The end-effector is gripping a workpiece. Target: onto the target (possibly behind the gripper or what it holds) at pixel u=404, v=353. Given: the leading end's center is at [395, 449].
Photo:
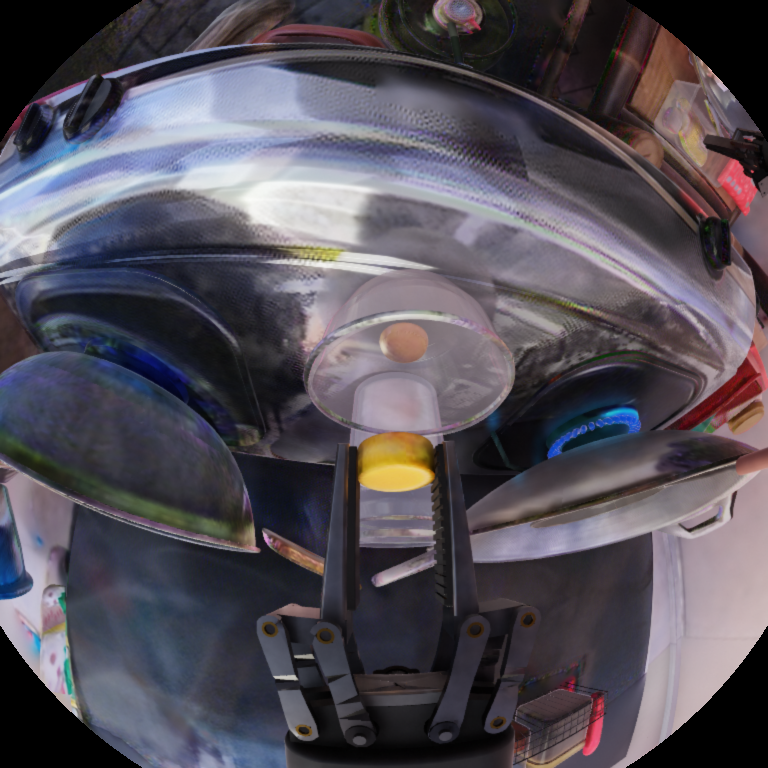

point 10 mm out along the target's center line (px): [405, 369]
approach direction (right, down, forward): [0.01, -0.83, 0.56]
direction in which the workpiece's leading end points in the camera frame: [0.01, -0.77, 0.63]
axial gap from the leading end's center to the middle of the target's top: 46.4 mm
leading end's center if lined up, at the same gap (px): [407, 442]
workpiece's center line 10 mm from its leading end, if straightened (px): [395, 471]
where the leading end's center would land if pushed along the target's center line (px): [394, 362]

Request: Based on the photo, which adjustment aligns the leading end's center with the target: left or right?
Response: right

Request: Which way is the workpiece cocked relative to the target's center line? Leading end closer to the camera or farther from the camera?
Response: farther

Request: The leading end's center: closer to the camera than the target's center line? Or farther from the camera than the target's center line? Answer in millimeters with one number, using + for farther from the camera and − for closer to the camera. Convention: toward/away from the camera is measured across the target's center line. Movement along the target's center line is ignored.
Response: +7.1
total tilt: 5°
